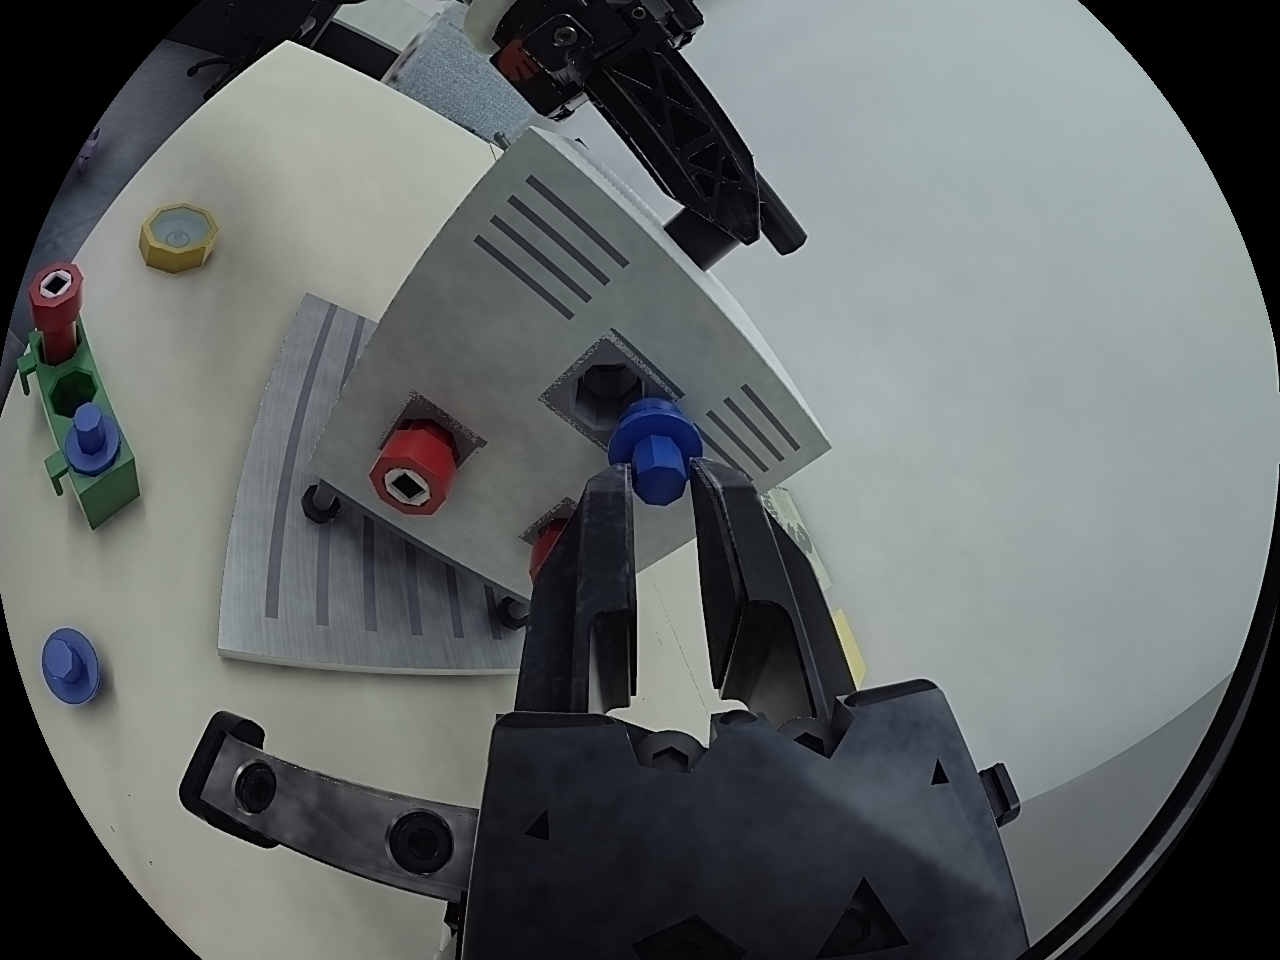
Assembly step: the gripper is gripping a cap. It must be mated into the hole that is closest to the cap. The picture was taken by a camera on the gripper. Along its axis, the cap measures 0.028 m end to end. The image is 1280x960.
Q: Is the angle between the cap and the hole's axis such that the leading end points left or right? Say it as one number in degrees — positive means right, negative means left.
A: -0.5

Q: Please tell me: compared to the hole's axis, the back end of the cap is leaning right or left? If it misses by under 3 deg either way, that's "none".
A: none

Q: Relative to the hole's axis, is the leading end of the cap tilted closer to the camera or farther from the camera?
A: farther

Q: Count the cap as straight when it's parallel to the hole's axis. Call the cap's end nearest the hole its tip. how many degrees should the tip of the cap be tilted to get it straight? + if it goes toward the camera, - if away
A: +5.5°

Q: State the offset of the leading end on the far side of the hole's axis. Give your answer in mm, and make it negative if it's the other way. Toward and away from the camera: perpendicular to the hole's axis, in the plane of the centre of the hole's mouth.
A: +8.0
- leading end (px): (651, 424)
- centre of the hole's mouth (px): (608, 397)
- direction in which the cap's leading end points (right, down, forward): [-0.05, -0.58, 0.81]
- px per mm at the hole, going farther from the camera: 3.3
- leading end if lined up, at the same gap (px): (608, 401)
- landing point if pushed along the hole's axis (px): (650, 420)
